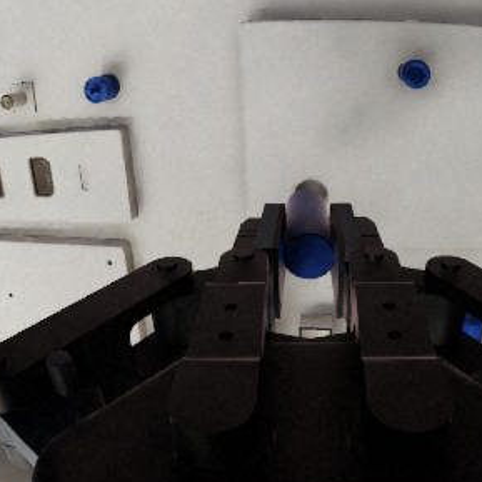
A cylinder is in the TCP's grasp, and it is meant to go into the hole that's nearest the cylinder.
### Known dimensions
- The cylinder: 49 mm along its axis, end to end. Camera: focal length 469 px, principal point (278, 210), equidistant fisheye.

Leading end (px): (306, 207)
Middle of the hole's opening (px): (310, 196)
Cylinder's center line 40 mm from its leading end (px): (308, 245)
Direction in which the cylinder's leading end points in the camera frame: [0.04, -0.31, 0.95]
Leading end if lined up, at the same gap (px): (307, 221)
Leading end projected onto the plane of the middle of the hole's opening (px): (310, 183)

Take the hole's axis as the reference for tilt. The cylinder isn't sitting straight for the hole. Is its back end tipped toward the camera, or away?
Toward

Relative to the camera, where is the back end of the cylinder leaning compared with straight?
Toward the camera

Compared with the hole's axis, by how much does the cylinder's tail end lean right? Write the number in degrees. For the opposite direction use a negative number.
4

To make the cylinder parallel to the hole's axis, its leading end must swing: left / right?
Right

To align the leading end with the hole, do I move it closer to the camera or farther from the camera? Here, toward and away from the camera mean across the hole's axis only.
Farther

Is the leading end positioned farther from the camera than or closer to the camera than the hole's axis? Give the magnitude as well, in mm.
Closer, 6.2 mm
